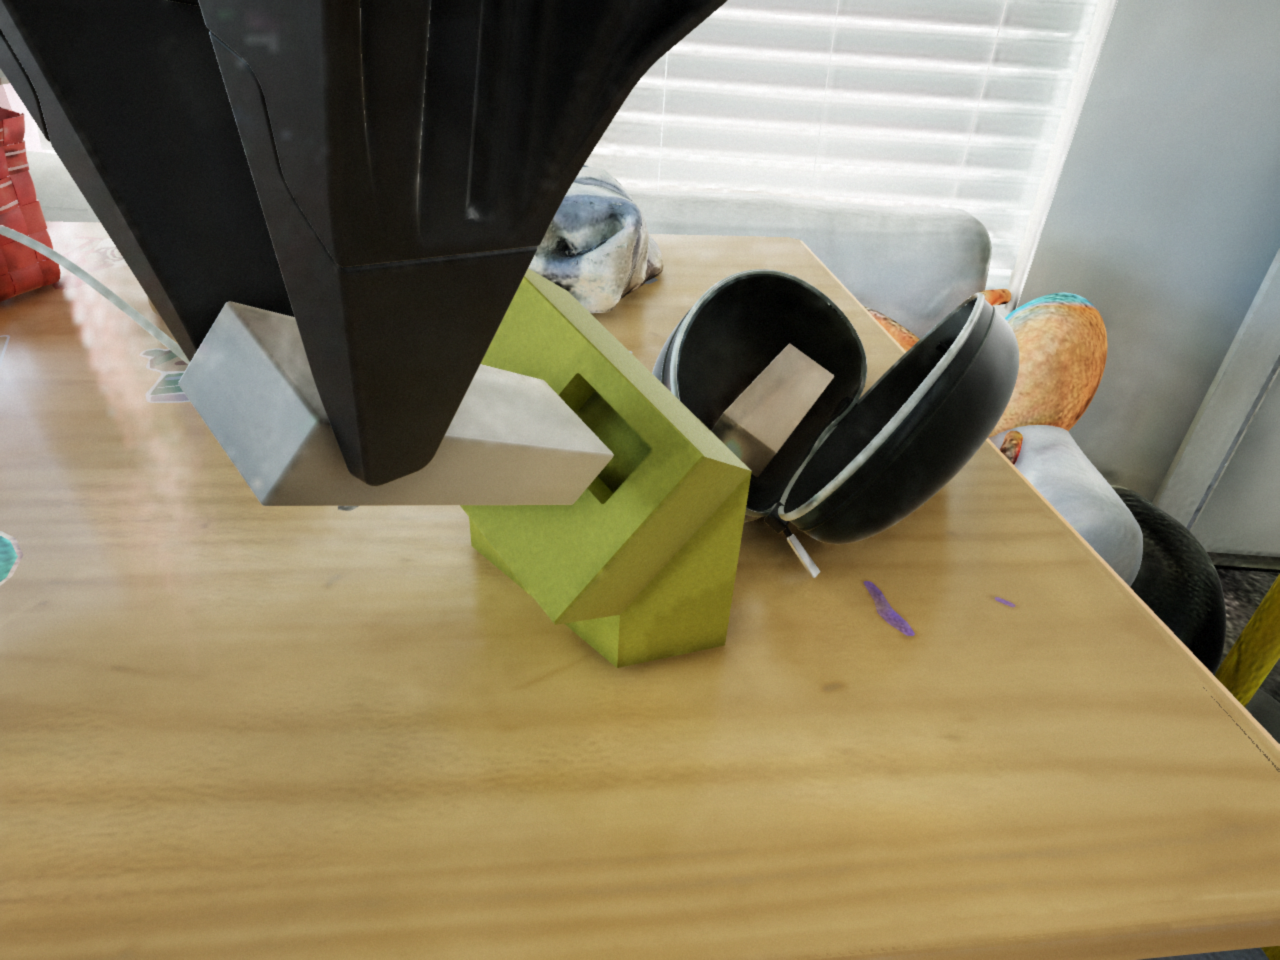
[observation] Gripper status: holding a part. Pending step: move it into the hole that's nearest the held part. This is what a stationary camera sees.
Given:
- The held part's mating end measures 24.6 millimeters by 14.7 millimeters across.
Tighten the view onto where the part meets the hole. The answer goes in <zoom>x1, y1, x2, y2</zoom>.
<zoom>150, 70, 810, 730</zoom>
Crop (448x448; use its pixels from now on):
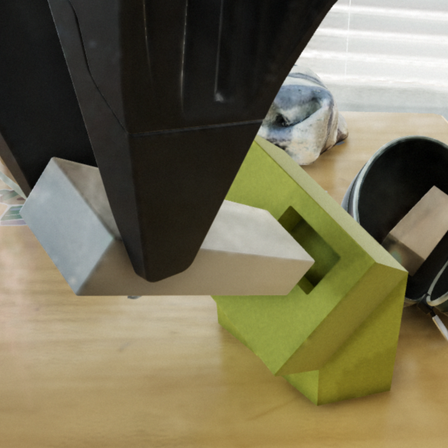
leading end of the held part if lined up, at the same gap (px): (279, 244)
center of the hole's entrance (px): (298, 249)
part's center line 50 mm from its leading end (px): (159, 237)
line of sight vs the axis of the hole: 30 degrees
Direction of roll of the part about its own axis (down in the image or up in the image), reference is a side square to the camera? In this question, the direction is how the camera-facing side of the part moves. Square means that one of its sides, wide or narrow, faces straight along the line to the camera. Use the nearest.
down
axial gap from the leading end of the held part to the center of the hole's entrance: 12.2 mm
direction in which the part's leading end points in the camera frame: [0.45, 0.02, 0.89]
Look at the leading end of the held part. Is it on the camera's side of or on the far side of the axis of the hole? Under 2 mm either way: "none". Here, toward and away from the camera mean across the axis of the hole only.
none
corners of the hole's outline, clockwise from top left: (290, 204), (341, 257), (307, 296), (259, 242)
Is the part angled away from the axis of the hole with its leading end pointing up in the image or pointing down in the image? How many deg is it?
up, 3 degrees
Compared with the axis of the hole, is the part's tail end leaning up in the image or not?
no
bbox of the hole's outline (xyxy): [259, 204, 341, 296]
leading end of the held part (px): (277, 252)
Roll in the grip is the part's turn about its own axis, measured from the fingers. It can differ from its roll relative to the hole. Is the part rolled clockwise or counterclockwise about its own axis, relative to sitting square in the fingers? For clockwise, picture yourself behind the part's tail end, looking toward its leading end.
clockwise
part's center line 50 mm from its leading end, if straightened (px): (162, 224)
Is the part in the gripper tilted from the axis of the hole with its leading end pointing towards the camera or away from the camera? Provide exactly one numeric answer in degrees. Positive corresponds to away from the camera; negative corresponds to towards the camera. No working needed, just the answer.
0
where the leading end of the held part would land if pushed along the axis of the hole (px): (296, 257)
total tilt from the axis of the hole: 3 degrees
